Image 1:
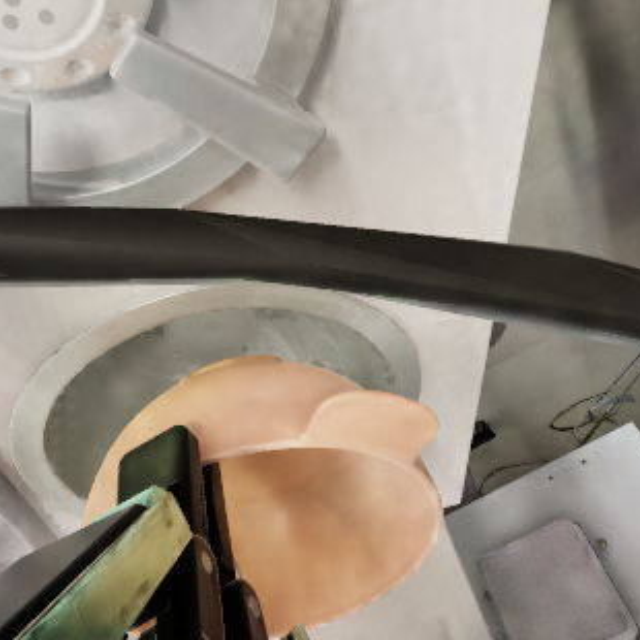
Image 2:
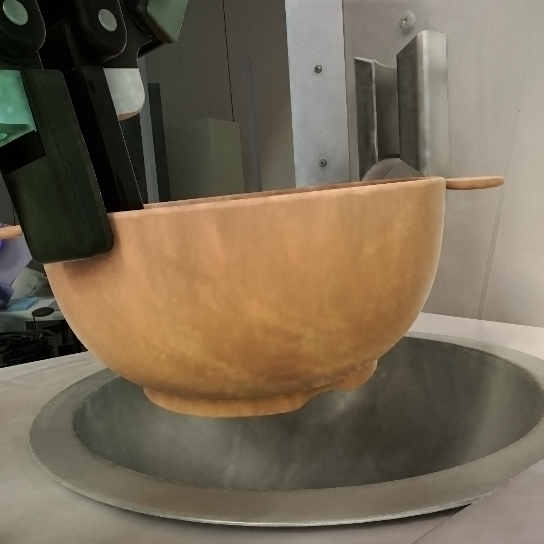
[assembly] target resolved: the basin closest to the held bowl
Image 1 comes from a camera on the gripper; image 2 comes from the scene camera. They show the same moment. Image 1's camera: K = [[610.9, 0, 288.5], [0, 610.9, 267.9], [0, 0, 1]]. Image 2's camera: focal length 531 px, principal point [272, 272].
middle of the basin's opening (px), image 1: [230, 431]
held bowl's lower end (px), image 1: [247, 421]
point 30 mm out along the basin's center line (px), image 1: [240, 498]
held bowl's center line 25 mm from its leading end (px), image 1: [256, 476]
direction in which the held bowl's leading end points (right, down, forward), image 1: [-0.18, -0.60, 0.78]
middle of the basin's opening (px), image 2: [304, 382]
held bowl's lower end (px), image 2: [261, 369]
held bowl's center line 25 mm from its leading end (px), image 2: [252, 295]
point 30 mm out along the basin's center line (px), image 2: [299, 291]
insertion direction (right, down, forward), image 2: [0.06, 0.99, 0.10]
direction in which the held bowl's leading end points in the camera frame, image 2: [0.11, 0.98, 0.15]
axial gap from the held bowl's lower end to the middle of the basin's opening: 5.2 mm
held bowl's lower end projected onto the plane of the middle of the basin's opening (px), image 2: [261, 384]
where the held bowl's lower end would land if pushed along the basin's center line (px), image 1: [245, 411]
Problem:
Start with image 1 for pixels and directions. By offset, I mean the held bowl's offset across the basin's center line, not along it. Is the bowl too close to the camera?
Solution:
Yes.
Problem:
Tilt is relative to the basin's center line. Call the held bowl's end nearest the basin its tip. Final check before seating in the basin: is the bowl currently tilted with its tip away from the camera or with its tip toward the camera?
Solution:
It is tilted with its tip 4° away from the camera.
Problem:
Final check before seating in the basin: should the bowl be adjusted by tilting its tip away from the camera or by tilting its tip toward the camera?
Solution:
It should be adjusted by tilting its tip 4° toward the camera.
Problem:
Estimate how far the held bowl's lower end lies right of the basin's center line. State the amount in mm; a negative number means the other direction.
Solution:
7.5
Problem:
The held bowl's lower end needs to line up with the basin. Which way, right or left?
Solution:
left
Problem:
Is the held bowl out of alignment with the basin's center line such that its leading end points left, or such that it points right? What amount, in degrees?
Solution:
1° right
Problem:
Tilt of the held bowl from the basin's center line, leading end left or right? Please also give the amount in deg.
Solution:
1° right
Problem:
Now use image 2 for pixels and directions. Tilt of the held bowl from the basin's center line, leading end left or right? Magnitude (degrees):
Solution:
3° right
